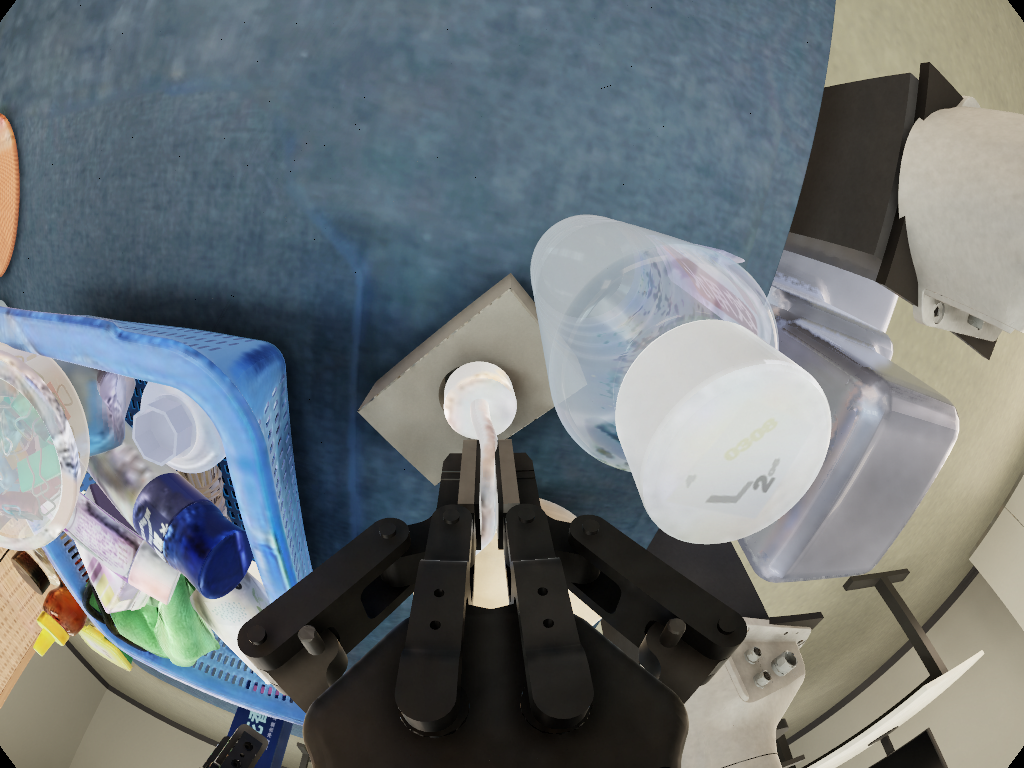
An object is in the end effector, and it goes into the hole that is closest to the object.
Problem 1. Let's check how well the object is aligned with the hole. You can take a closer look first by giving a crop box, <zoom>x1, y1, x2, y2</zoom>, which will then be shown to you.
<zoom>400, 330, 580, 510</zoom>
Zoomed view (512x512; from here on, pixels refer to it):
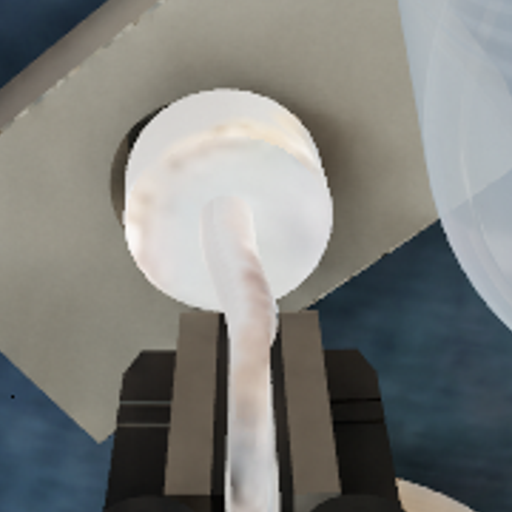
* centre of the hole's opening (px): (208, 190)
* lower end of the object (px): (223, 175)
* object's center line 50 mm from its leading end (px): (243, 353)
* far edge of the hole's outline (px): (195, 274)
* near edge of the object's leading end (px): (237, 87)
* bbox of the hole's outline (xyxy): [109, 97, 308, 275]
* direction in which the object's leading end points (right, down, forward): [-0.12, -0.42, 0.90]
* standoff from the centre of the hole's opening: 0.0024 m
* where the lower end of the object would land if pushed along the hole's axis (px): (224, 169)
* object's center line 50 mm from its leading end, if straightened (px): (198, 354)
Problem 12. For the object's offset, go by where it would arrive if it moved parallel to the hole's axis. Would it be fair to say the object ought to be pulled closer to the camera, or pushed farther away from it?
pushed
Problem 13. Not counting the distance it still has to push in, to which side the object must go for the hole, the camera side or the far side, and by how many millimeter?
To the far side, 4.2 mm.
